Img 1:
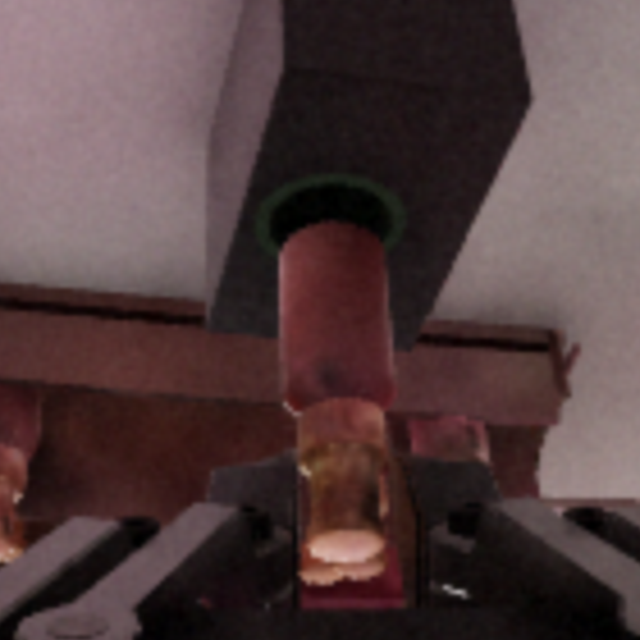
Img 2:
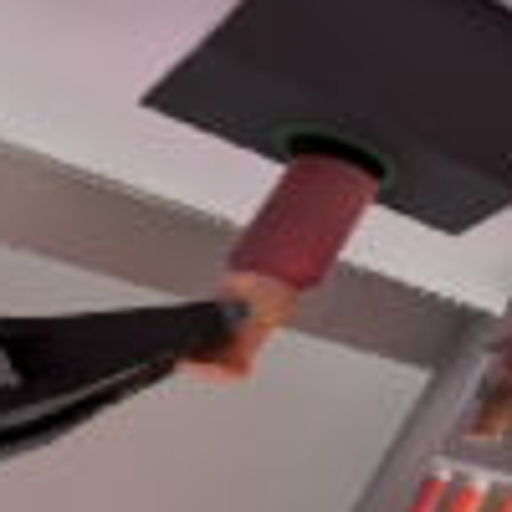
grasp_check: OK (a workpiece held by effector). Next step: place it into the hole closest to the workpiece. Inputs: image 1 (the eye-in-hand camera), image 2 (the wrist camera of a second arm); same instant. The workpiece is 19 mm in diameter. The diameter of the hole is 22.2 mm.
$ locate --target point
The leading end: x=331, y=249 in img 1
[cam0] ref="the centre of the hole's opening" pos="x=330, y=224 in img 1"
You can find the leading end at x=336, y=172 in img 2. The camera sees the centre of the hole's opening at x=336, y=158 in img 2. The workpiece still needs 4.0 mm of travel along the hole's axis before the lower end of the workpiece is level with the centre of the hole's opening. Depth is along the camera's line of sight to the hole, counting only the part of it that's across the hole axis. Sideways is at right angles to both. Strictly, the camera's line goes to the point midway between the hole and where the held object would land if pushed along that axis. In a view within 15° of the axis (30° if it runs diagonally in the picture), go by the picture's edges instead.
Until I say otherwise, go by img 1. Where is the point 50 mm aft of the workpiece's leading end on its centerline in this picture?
x=346, y=502
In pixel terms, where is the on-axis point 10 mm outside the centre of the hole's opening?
x=332, y=268
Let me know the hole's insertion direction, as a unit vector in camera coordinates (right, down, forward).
[-0.04, -0.75, 0.66]
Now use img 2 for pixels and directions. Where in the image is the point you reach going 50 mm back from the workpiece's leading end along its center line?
x=225, y=342
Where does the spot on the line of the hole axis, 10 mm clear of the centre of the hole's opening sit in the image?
x=313, y=187
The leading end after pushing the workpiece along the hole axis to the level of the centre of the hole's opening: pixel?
x=345, y=161
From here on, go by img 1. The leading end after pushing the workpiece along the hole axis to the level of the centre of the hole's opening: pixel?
x=330, y=231
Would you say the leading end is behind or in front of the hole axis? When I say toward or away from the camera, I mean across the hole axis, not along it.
Behind
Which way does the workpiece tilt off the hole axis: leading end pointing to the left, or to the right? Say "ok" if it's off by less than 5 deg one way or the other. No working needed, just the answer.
ok
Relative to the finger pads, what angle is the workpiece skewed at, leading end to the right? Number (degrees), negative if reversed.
-1
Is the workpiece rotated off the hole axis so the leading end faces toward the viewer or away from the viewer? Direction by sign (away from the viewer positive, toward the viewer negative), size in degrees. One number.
-3
